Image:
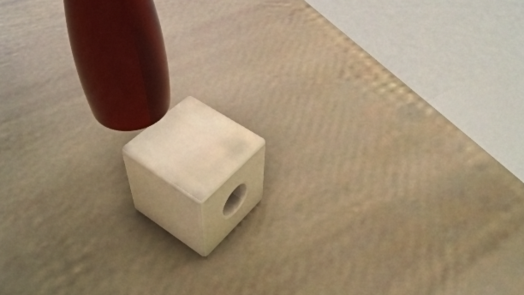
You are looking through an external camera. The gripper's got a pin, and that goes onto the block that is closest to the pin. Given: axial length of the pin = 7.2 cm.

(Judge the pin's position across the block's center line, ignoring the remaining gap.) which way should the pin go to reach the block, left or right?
right
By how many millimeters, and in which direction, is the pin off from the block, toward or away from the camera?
8 mm toward the camera
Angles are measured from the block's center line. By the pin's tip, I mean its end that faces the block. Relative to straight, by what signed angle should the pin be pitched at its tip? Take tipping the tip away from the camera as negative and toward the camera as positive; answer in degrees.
-2°
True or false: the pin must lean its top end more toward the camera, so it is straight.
True
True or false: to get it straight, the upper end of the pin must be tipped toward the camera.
True
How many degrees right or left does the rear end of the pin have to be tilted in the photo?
3° right.
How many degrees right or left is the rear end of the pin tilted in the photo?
3° left.
